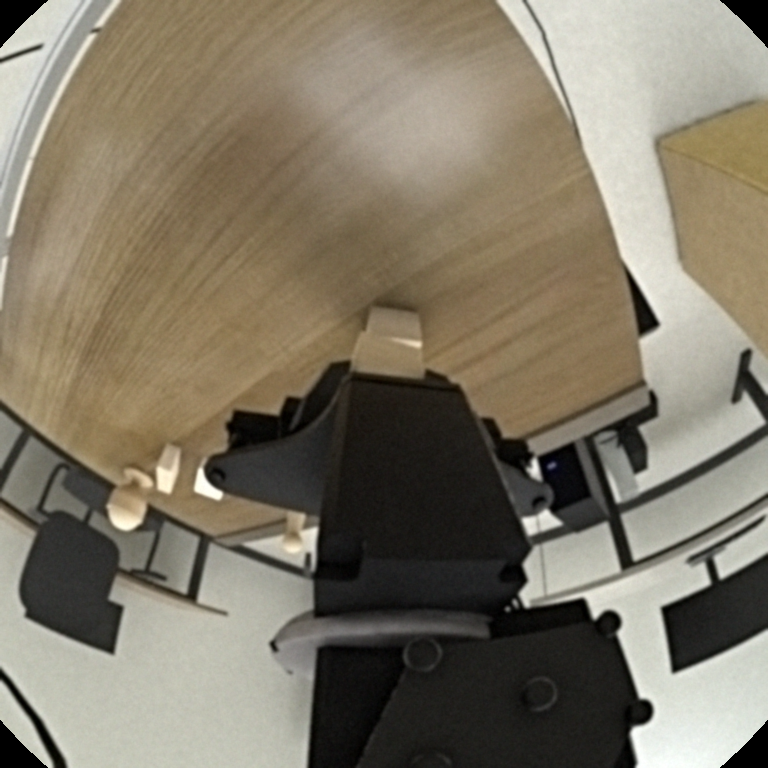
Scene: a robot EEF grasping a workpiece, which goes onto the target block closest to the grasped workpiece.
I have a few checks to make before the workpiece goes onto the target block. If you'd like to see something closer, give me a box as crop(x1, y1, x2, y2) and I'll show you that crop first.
crop(280, 220, 460, 400)
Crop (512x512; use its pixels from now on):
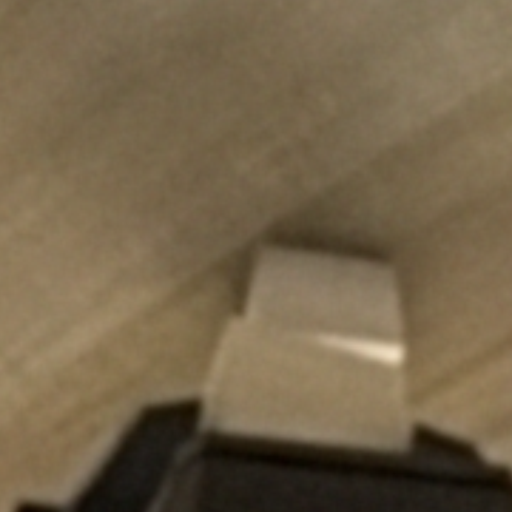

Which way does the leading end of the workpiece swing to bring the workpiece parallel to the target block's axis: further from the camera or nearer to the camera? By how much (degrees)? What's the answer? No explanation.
nearer, 1 deg

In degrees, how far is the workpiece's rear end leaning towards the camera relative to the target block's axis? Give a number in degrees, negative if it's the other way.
1

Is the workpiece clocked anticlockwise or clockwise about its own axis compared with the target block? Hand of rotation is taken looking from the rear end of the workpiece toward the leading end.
clockwise

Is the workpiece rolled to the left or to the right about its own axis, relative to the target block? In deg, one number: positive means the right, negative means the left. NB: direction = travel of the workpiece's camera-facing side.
9

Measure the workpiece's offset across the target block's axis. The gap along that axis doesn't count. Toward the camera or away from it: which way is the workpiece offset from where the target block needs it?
Toward

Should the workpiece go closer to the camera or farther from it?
Farther

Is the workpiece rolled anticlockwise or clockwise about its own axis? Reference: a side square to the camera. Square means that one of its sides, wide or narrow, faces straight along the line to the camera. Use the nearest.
clockwise
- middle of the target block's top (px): (315, 394)
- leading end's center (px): (290, 403)
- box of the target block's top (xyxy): [232, 326, 404, 456]
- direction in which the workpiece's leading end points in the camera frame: [0.02, -0.69, 0.72]
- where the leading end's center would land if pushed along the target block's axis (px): (292, 323)
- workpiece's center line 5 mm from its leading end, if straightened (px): (289, 424)
